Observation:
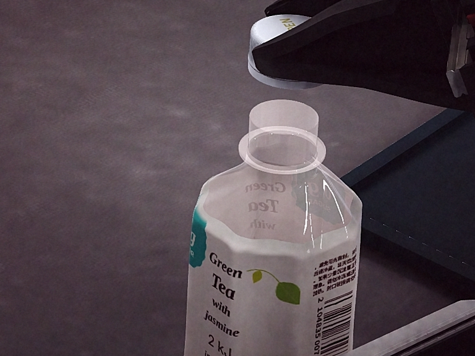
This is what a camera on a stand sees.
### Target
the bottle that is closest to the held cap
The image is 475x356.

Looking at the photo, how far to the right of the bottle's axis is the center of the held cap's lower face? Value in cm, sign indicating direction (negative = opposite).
0.12
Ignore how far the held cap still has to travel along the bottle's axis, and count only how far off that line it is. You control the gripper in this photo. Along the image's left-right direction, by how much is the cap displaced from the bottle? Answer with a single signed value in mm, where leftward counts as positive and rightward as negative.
-1.2 mm
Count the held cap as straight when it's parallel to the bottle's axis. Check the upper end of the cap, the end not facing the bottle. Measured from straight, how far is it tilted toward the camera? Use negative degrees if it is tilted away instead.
-3°
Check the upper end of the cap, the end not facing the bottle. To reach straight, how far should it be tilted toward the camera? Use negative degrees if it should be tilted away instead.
3°
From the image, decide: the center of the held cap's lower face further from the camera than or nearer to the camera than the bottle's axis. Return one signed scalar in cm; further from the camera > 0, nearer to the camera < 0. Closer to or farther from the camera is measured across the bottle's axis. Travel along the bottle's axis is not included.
0.69
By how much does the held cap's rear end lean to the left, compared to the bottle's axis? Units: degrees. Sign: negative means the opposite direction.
-1
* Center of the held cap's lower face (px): [290, 70]
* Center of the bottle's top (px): [284, 116]
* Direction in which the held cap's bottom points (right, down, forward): [-0.06, 0.87, 0.50]
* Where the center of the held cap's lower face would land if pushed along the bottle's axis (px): [288, 106]
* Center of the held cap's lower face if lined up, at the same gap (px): [286, 79]
